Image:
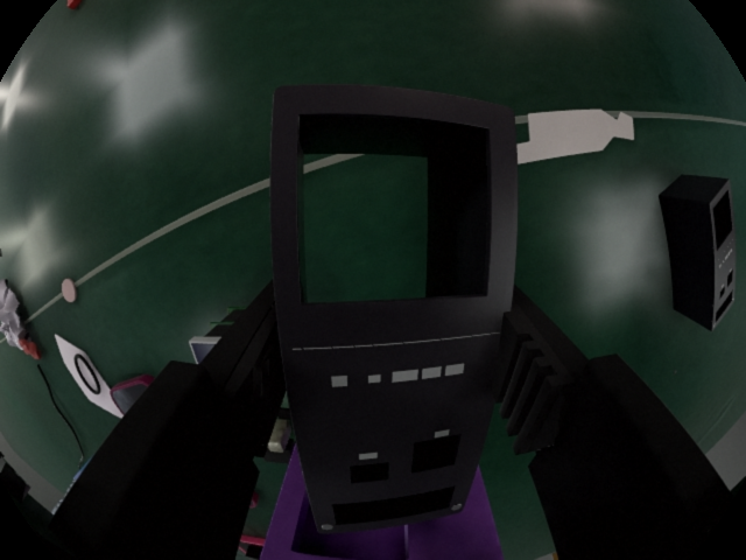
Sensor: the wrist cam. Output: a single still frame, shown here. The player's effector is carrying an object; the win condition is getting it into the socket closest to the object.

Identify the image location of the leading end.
(379, 472)
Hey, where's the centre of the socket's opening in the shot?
(353, 508)
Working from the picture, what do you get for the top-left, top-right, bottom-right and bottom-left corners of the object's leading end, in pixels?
(316, 434), (420, 424), (462, 512), (318, 534)
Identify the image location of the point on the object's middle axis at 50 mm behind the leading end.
(380, 330)
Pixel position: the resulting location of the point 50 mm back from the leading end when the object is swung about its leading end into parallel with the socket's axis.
(383, 339)
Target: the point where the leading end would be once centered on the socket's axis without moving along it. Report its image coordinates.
(350, 471)
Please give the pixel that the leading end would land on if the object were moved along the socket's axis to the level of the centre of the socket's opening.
(377, 509)
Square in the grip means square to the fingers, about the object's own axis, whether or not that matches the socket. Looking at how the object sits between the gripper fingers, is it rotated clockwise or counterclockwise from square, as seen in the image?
Counterclockwise
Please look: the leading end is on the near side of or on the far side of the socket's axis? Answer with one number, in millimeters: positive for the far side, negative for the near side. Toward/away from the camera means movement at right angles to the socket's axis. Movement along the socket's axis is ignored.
-0.8
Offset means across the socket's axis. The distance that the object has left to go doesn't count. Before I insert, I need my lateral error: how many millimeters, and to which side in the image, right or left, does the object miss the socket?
9.2 mm, right
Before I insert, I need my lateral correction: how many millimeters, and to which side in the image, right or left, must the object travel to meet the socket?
9.2 mm, left
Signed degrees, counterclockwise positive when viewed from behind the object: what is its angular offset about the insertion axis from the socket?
+10.9
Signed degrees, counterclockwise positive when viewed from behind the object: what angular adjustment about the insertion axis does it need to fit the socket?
-10.9
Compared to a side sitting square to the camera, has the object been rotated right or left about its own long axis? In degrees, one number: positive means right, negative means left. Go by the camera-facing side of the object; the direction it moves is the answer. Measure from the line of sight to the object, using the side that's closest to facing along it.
+10.4
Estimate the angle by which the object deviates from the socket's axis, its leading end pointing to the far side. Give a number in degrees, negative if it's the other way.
-5.3
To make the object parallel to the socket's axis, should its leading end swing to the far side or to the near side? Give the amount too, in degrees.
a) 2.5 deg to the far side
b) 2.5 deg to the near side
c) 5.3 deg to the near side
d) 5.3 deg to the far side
d
